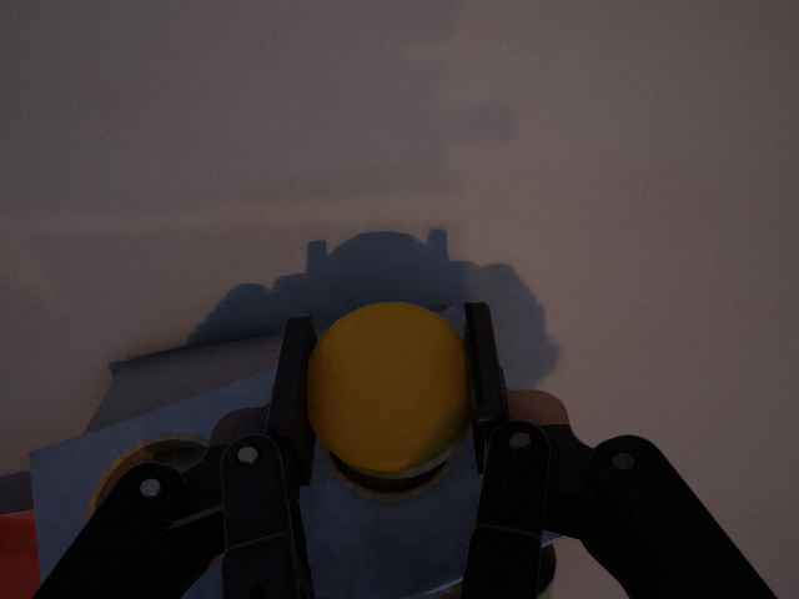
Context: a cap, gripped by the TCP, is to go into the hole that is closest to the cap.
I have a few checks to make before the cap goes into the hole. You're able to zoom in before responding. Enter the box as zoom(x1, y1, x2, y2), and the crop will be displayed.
zoom(160, 219, 540, 599)
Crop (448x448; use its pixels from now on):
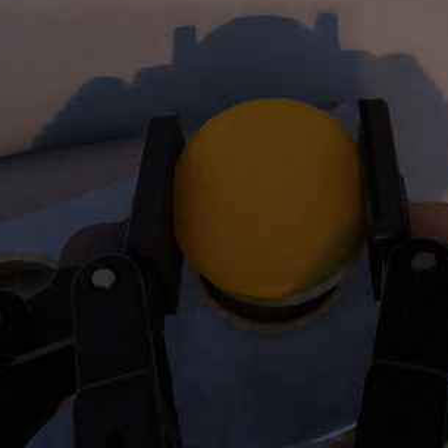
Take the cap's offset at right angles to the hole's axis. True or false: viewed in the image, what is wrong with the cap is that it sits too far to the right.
True
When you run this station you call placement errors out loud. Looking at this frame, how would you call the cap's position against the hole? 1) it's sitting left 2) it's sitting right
2
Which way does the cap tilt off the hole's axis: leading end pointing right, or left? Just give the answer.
Right
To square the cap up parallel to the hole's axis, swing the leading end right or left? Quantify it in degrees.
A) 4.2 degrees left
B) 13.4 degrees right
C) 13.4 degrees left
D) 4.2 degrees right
A
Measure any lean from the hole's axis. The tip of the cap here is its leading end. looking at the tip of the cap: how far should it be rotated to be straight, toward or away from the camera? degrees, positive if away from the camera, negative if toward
-5.3°
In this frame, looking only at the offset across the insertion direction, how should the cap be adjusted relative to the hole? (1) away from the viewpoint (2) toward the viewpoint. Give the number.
1
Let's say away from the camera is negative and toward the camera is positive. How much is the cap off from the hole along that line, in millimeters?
+5 mm
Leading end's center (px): [276, 210]
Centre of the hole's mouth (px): [271, 243]
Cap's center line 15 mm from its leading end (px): [270, 192]
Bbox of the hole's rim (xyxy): [193, 171, 349, 323]
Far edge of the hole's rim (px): [267, 171]
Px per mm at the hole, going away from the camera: 3.6
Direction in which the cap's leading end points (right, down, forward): [0.08, 0.39, 0.92]
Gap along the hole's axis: 41 mm
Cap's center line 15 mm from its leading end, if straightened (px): [275, 185]
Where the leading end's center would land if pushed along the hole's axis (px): [278, 261]
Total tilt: 6.7 degrees
